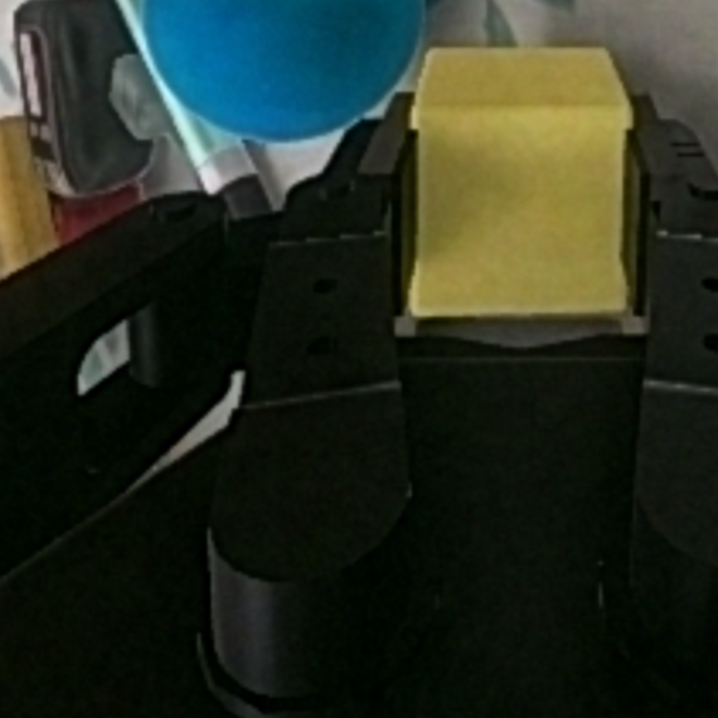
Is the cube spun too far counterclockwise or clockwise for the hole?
Counterclockwise

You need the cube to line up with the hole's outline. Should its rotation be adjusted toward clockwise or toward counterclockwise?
It should be adjusted toward clockwise.

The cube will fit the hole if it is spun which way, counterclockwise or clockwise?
clockwise

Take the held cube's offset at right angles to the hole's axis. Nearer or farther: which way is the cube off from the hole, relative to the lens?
Farther

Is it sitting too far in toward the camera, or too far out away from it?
Too far out away from it

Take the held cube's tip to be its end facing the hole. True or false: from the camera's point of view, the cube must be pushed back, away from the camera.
False
